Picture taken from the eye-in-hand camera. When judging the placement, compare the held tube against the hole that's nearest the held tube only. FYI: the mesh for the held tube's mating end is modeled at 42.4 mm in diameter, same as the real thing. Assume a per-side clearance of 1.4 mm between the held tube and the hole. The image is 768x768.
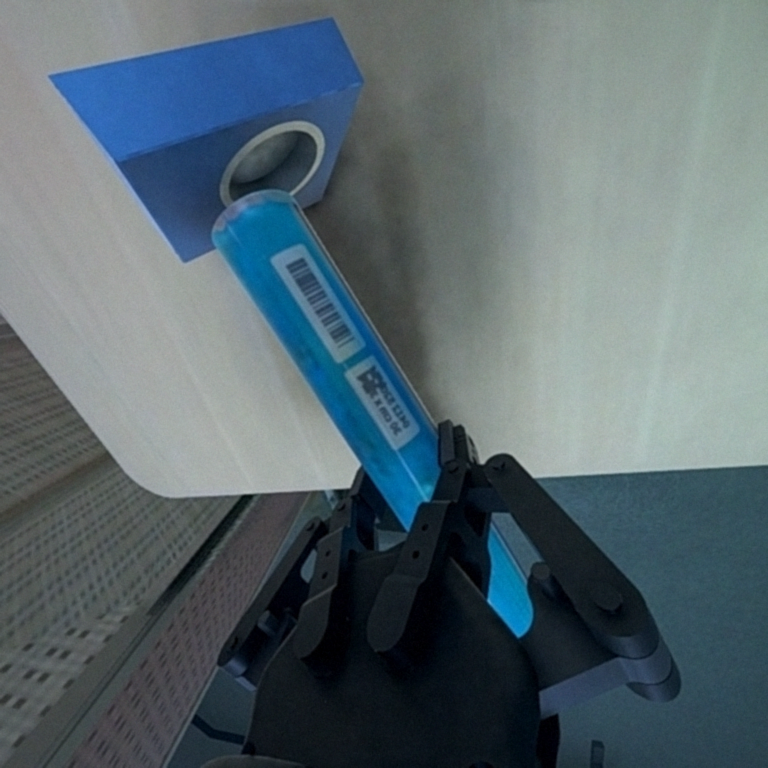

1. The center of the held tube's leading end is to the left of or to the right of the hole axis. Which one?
left

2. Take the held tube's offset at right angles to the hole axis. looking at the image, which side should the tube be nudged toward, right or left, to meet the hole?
right

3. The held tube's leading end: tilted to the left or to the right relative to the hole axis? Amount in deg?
1° right

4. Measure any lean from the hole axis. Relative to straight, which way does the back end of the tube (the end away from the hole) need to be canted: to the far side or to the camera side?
Far side

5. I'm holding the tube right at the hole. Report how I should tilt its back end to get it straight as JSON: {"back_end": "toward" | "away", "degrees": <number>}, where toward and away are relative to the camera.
{"back_end": "away", "degrees": 5}

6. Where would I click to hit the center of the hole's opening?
(275, 174)

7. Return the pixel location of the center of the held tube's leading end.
(255, 222)

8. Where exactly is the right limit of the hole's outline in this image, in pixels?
(317, 146)

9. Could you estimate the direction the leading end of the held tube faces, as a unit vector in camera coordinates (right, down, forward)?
[-0.52, -0.83, -0.19]

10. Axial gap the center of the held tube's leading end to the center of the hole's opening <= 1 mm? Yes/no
no

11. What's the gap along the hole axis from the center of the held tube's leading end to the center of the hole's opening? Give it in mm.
10.8 mm

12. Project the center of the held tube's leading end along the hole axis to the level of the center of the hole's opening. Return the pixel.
(239, 199)

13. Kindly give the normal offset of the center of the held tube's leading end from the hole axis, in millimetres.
19.7
